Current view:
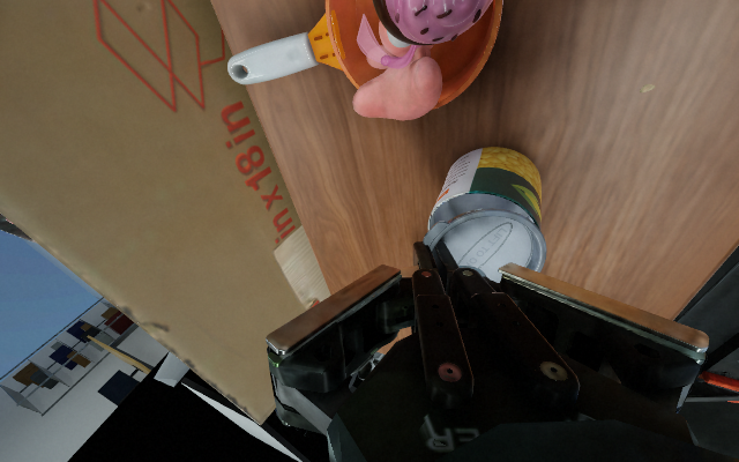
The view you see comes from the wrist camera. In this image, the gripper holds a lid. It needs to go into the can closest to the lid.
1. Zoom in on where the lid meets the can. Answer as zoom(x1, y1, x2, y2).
zoom(360, 130, 550, 320)
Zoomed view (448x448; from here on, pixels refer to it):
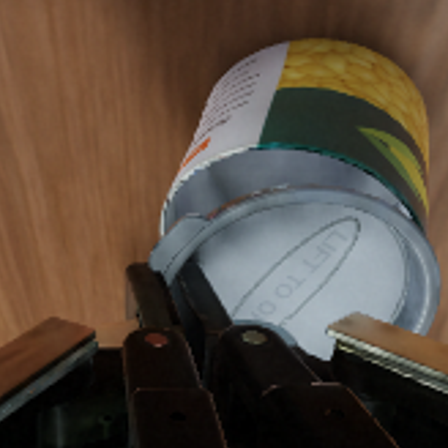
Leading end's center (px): (281, 290)
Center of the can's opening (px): (283, 249)
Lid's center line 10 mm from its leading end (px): (291, 314)
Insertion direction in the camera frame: [0.39, -0.64, 0.66]
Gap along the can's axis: 12.0 mm
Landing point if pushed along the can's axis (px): (288, 258)
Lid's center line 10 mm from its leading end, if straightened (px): (275, 319)

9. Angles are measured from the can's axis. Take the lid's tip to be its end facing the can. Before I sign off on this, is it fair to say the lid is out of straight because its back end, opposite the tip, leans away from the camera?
No

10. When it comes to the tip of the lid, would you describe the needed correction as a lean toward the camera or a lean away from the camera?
Toward

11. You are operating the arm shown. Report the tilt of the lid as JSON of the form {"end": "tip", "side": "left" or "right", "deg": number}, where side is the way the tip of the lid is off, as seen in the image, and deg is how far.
{"end": "tip", "side": "left", "deg": 19}

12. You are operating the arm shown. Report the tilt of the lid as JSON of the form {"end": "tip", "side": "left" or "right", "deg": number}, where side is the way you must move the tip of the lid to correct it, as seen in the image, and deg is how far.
{"end": "tip", "side": "right", "deg": 19}

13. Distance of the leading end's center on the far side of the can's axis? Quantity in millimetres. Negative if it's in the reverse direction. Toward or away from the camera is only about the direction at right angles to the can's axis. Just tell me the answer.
2.9

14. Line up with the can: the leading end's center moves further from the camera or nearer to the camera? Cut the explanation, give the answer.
Nearer
